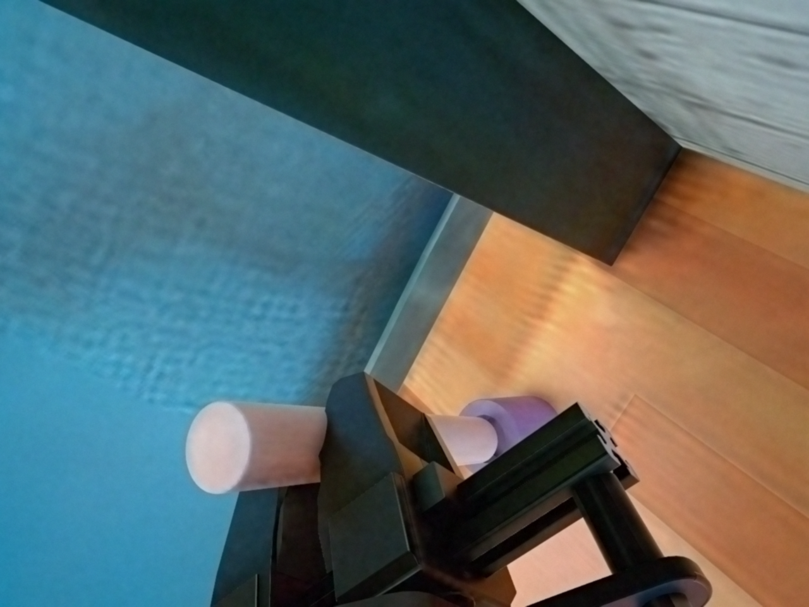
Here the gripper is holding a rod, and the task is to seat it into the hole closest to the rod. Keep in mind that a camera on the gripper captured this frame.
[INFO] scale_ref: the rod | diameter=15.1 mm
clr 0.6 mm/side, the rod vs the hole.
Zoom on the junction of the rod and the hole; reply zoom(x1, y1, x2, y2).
zoom(400, 350, 540, 490)
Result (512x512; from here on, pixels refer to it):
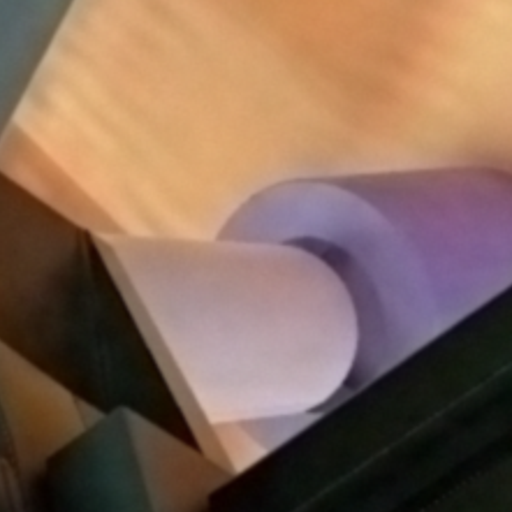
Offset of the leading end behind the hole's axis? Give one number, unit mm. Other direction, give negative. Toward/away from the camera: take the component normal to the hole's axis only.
-0.3
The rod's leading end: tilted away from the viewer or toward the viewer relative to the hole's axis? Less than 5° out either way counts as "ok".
Away
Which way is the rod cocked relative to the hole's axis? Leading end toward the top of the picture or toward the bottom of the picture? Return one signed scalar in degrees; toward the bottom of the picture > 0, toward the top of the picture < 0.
3
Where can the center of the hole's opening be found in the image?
[310, 324]
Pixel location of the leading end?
[280, 328]
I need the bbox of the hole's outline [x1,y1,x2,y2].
[240, 236, 384, 413]
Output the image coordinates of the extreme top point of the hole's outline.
[294, 237]
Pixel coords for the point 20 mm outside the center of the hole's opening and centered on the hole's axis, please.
[180, 346]
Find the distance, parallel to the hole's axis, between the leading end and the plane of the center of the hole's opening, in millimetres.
5.3 mm
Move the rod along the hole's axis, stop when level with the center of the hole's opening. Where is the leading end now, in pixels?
[313, 323]
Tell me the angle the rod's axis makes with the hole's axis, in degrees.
15°
